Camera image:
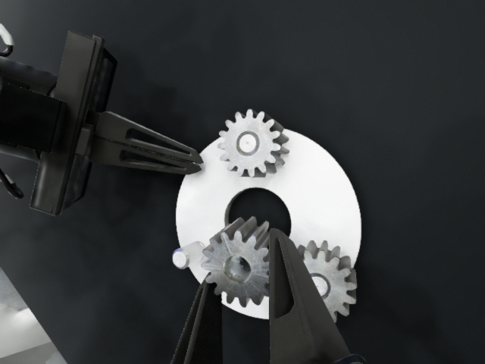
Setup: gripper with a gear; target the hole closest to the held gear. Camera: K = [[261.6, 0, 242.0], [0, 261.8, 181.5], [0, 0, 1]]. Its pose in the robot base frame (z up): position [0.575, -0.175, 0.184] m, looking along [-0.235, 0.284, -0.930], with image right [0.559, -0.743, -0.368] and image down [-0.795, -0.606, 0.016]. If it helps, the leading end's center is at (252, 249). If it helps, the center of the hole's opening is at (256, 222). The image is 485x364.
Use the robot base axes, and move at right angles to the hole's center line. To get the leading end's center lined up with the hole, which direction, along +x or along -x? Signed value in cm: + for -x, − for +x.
-0.55
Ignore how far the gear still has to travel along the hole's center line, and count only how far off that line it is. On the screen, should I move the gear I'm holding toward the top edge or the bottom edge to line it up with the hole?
top
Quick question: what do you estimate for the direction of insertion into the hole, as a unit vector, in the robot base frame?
[0.00, 0.00, -1.00]
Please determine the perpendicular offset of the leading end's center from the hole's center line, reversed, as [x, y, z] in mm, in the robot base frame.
[5.5, 12.5, 0.0]
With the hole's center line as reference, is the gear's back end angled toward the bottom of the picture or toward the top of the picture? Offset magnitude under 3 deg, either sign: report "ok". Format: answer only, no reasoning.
Down
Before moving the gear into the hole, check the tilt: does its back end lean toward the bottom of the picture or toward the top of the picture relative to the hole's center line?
Down
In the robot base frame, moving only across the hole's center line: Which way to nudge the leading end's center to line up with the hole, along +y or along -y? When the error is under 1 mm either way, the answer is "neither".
+y
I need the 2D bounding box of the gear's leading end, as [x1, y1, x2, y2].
[220, 216, 286, 282]
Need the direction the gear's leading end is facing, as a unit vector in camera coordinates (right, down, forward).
[0.34, -0.15, 0.93]
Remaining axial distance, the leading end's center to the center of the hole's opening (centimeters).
2.65 cm
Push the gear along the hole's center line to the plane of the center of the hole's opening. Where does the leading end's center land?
(264, 240)
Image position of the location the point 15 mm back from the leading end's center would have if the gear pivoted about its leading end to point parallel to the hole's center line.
(243, 256)
